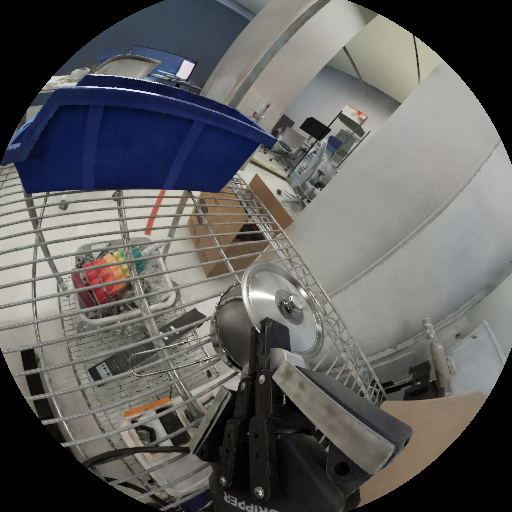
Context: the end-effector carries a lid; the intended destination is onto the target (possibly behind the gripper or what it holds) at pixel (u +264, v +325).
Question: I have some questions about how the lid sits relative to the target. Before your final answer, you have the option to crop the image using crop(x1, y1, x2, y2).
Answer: crop(180, 220, 380, 420)
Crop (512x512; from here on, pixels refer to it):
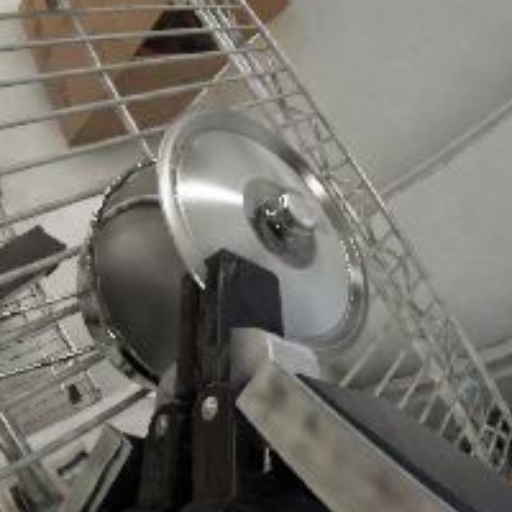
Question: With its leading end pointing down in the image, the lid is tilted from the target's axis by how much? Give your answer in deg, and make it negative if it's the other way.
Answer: 2
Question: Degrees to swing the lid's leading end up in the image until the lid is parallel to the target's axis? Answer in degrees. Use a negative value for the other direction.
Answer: 2
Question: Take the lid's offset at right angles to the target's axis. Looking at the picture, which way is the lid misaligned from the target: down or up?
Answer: Up
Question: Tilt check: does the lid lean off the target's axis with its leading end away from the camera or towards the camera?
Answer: towards
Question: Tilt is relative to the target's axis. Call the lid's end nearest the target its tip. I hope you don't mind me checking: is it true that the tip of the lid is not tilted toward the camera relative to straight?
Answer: No
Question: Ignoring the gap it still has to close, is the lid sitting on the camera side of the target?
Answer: No
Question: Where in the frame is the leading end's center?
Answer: (272, 228)
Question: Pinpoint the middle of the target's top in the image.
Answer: (216, 271)
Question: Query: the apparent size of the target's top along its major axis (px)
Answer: 264
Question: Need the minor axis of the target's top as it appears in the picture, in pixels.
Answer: 207
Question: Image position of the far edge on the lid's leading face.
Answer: (318, 200)
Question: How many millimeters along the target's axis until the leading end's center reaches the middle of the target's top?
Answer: 29.1 mm
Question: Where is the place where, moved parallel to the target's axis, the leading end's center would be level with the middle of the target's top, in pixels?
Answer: (221, 258)
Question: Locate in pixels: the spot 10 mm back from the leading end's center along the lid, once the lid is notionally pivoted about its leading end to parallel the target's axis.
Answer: (292, 215)
